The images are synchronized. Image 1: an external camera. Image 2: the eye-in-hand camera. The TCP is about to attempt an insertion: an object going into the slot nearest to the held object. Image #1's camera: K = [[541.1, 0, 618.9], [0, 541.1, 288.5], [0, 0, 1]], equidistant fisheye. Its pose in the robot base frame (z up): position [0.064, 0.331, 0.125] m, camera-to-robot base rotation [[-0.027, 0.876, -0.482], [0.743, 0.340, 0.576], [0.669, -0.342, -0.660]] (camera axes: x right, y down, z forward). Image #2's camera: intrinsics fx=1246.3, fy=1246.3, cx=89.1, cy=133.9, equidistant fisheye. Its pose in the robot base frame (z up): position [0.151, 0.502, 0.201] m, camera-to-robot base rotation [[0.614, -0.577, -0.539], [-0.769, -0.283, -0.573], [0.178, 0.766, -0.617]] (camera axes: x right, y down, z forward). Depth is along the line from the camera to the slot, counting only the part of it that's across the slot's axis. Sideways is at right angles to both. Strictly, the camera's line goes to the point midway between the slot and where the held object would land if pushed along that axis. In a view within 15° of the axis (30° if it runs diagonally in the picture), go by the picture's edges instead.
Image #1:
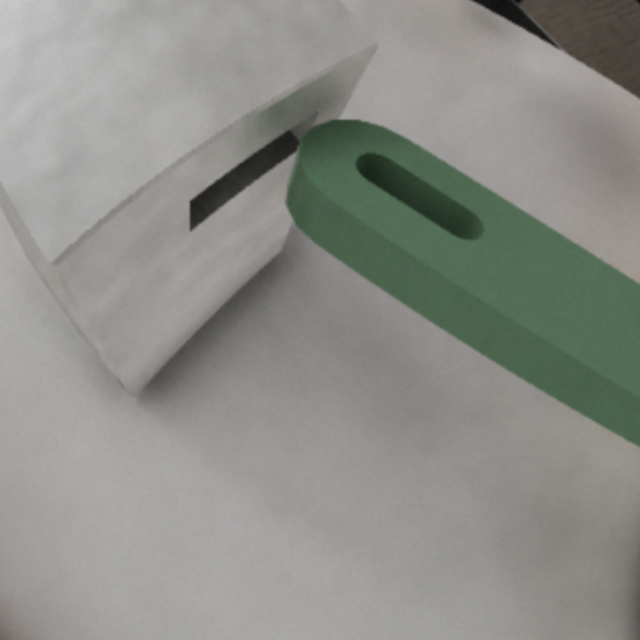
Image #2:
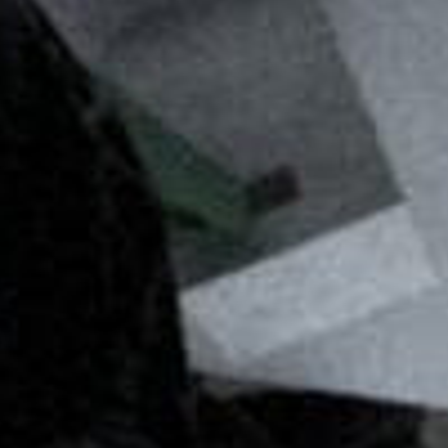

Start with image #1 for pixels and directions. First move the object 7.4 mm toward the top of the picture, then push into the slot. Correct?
Not yet. That move goes the wrong way. Tilt the object's rear end 13° toward the bottom of the picture and 6° away from the viewer, pivoting on its leading end. Roll it 17° anticlockwise, as seen from its rear end. Shift the object 7.4 mm toward the bottom of the picture. Then push it straight in.
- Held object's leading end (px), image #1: (305, 149)
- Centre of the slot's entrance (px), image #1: (253, 169)
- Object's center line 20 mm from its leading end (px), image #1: (421, 223)
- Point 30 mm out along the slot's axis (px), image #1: (397, 323)
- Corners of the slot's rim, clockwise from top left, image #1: (190, 200), (319, 110), (304, 146), (188, 233)
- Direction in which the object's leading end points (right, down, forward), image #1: [-0.81, -0.52, -0.26]
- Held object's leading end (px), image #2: (216, 220)
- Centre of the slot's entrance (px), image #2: (245, 202)
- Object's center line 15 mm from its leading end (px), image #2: (185, 202)
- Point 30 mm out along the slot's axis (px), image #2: (196, 128)
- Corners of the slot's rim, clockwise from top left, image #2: (189, 205), (289, 163), (302, 198), (199, 241)
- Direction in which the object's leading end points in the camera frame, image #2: [0.49, 0.29, 0.82]
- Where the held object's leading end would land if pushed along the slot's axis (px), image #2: (221, 227)
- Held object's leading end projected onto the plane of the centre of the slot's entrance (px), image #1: (290, 131)
